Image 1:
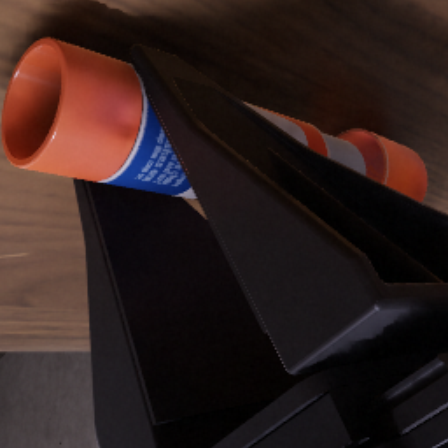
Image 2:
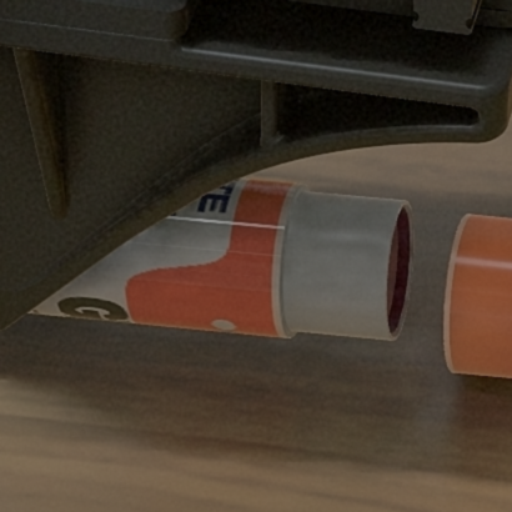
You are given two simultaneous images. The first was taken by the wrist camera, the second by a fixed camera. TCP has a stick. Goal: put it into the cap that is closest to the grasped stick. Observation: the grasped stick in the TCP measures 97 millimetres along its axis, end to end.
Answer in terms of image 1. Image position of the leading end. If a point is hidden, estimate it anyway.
(334, 178)
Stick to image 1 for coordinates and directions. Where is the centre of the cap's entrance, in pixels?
(350, 170)
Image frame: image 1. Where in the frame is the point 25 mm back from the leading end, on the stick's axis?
(277, 164)
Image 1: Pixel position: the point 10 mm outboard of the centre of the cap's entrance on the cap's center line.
(330, 164)
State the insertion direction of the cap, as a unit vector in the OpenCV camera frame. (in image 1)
[0.67, 0.20, 0.71]
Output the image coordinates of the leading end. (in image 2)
(400, 270)
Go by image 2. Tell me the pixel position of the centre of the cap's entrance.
(459, 293)
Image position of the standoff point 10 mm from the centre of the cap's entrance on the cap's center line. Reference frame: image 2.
(402, 287)
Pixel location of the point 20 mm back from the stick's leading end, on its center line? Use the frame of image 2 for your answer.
(286, 260)
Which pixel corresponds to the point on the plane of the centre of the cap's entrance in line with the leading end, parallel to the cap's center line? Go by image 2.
(457, 276)
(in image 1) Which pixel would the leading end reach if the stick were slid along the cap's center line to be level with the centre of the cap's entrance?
(353, 184)
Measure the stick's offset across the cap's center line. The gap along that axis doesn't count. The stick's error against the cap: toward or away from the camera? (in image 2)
Toward
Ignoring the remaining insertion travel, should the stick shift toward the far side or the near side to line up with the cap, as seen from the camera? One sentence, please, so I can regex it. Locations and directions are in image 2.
It should shift toward the far side.
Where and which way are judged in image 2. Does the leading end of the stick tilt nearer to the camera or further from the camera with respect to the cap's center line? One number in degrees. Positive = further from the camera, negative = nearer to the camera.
+1
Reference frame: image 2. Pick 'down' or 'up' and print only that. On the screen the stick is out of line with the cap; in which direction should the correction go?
down
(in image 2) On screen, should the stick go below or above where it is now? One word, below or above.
below
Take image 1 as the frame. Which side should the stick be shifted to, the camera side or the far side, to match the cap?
The far side, 2.8 mm.
